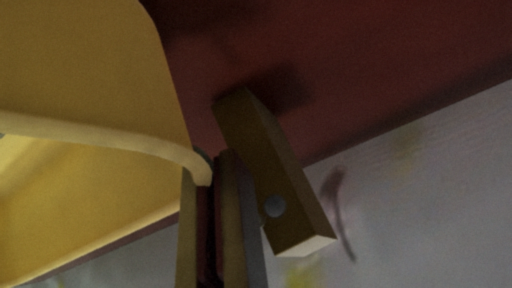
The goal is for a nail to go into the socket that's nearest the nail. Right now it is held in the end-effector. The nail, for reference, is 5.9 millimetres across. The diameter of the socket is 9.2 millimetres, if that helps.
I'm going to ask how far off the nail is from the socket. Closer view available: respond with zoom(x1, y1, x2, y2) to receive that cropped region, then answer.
zoom(220, 170, 320, 270)
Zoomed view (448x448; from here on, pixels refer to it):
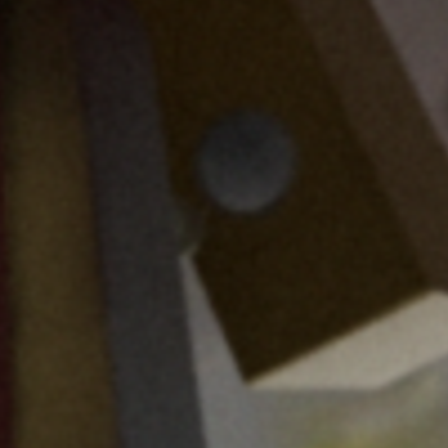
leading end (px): (176, 230)
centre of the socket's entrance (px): (246, 163)
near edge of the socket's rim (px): (289, 175)
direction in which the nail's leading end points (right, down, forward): [0.34, 0.53, 0.77]
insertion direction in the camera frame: [0.36, 0.25, 0.90]
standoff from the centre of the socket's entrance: 12.6 mm
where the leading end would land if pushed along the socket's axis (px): (220, 240)
